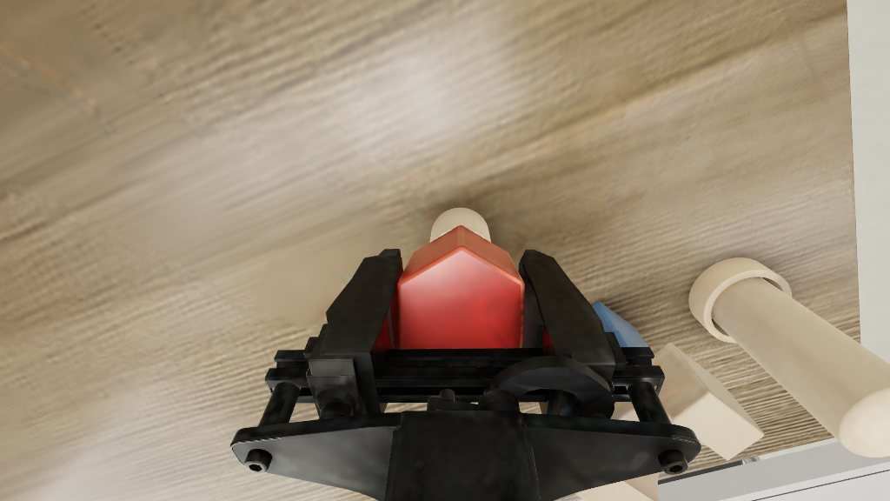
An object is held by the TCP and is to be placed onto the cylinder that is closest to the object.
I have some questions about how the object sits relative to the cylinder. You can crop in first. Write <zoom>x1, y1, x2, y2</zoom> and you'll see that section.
<zoom>390, 190, 600, 400</zoom>
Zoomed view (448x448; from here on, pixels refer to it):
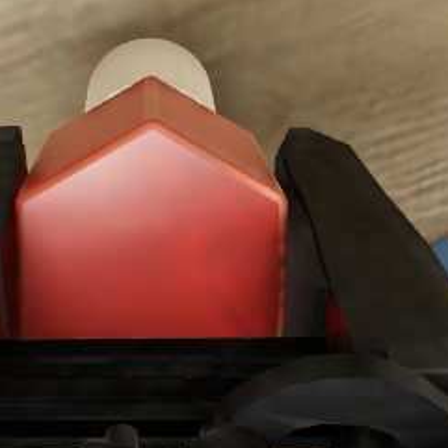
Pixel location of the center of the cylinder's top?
(150, 148)
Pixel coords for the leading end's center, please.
(150, 193)
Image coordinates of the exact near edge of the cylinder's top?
(149, 81)
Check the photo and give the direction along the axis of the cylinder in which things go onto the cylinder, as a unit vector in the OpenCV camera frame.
[0.03, -0.39, 0.92]
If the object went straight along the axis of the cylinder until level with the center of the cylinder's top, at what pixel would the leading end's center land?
(149, 155)
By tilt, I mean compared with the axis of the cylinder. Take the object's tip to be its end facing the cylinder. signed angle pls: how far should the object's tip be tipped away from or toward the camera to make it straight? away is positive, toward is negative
-10°
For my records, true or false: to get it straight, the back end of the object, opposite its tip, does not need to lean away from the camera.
False
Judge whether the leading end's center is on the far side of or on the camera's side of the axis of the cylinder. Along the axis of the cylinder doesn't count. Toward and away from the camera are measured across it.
Far side
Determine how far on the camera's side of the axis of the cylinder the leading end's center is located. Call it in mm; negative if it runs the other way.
-1.5
